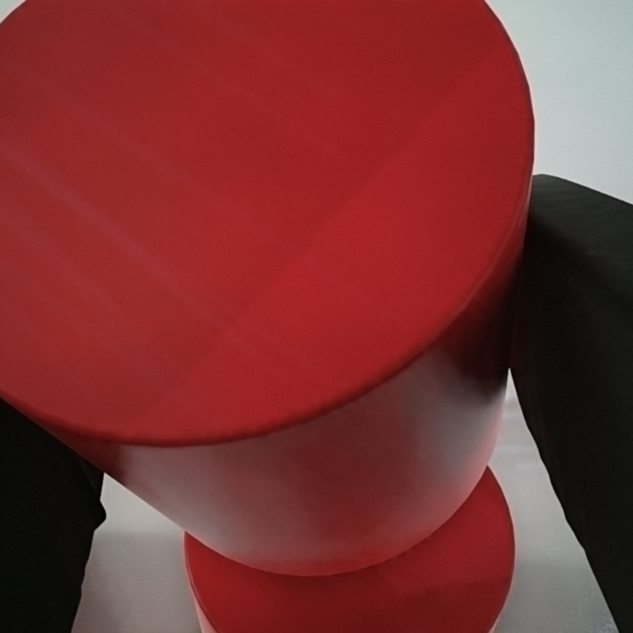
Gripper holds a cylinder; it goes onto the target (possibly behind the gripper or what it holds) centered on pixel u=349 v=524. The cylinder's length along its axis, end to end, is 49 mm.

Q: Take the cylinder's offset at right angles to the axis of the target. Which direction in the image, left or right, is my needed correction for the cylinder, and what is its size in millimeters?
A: Right, 5 mm

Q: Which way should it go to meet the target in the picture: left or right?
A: Right

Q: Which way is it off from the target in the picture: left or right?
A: Left

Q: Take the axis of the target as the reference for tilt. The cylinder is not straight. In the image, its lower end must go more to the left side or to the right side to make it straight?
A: left

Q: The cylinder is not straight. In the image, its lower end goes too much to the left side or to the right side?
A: right

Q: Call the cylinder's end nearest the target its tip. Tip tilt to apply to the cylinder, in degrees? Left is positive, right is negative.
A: +8°

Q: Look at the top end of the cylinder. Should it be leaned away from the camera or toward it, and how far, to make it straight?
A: Away from the camera, 16 degrees

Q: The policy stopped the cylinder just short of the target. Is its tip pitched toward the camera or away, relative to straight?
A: Its tip is pitched away from the camera.

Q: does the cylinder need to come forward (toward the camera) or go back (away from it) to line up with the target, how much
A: forward, 6 mm

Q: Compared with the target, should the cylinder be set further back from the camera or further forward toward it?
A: Further forward
